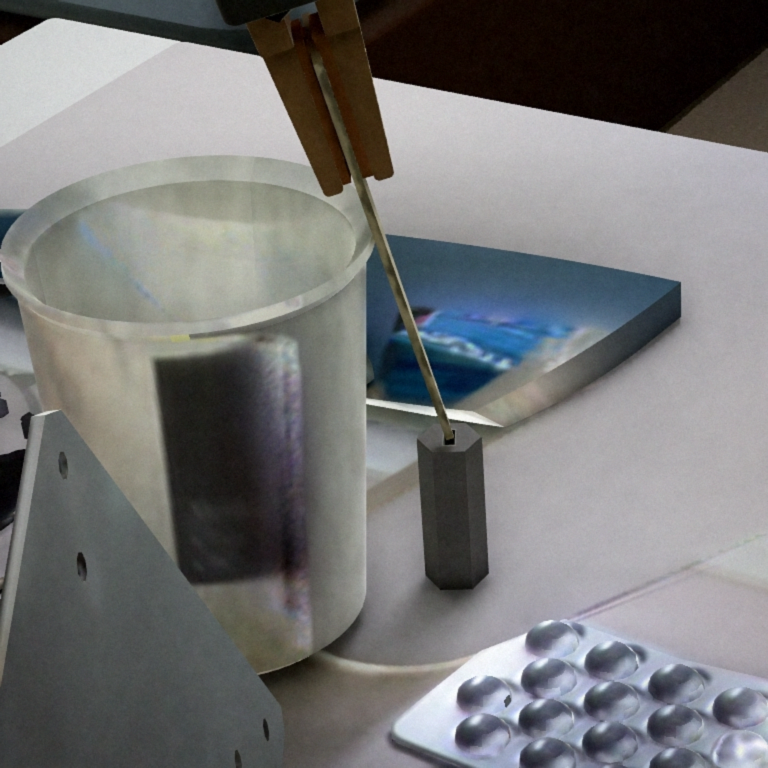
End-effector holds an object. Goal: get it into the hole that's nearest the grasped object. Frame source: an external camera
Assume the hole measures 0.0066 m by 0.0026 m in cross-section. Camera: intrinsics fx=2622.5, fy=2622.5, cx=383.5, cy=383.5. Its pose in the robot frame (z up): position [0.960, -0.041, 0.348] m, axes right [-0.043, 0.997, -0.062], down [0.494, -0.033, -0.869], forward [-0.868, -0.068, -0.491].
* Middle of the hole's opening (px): (449, 437)
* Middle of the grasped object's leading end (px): (449, 437)
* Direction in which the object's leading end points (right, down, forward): [0.28, 0.77, 0.57]
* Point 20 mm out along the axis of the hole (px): (444, 362)
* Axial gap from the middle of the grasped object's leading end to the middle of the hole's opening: 1.7 mm
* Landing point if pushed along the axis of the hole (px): (450, 444)
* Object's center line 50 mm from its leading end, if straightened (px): (438, 243)

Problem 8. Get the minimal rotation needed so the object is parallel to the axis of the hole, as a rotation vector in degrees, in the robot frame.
[-12, -7, 0]

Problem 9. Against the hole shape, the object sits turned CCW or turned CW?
CCW

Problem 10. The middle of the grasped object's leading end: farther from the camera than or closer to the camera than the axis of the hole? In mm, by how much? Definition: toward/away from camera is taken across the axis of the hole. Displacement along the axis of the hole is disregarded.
Closer, 3.0 mm

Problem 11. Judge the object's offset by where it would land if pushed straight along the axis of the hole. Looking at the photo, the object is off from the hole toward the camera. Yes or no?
Yes

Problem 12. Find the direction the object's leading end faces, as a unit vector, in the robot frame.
[-0.12, 0.21, -0.97]

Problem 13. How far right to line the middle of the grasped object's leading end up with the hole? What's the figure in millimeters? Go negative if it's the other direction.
-0.2

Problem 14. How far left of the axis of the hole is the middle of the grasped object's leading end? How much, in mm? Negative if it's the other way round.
-0.2

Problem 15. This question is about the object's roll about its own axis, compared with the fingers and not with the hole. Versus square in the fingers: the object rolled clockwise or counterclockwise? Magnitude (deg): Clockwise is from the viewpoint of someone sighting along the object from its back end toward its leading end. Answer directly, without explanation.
Counterclockwise, 1°

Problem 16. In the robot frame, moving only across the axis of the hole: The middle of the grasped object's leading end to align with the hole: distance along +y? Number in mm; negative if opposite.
-0.3

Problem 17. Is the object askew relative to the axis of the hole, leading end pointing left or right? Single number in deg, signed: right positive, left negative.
+13

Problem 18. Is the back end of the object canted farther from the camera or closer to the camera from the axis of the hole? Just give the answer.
Closer

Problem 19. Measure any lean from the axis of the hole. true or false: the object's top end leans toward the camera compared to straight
true
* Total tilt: 14°
